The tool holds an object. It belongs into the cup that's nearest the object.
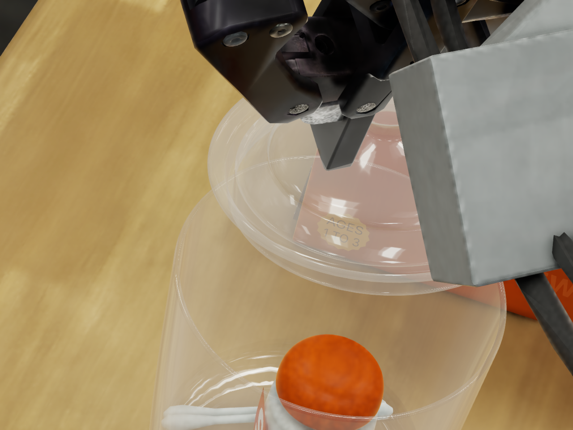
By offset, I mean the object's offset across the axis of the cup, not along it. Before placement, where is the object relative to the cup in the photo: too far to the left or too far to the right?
It's too far to the right.

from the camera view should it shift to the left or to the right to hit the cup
to the left

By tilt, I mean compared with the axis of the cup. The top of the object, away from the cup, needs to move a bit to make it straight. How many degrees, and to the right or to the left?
11° to the right

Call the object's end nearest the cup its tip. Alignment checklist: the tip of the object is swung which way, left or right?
right

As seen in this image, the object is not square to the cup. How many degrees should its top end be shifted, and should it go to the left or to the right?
11 degrees, to the right

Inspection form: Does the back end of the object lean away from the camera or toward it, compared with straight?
The back end leans 8° away from the camera.

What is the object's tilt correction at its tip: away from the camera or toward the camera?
The tip needs 8° away from the camera.

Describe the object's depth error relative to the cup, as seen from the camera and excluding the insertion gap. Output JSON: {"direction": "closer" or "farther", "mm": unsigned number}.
{"direction": "farther", "mm": 21}

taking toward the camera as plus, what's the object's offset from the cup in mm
-21 mm

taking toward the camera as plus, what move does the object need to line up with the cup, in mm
+21 mm
